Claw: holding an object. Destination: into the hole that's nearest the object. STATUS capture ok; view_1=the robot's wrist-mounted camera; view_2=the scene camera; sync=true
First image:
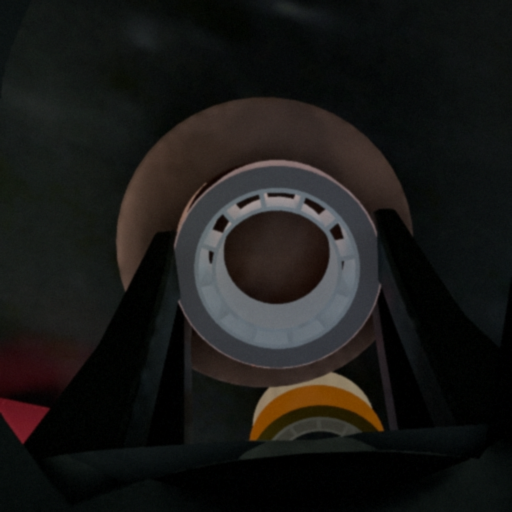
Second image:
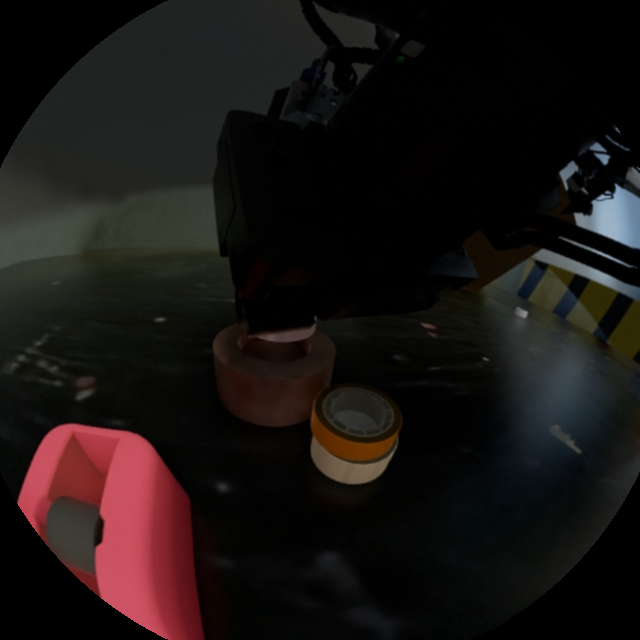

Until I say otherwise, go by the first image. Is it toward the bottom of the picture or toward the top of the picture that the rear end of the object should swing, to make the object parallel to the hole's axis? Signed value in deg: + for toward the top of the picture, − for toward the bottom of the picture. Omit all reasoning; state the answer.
-1

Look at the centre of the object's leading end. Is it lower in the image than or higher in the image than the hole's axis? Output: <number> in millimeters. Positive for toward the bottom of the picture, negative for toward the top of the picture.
-2
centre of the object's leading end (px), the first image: (276, 253)
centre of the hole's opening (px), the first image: (263, 251)
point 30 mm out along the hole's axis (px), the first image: (260, 284)
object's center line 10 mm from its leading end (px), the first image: (276, 263)
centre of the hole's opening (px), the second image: (274, 342)
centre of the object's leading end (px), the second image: (279, 325)
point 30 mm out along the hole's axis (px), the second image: (277, 295)
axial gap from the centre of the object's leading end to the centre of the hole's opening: 10 mm
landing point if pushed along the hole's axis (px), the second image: (278, 340)
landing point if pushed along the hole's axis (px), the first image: (276, 244)
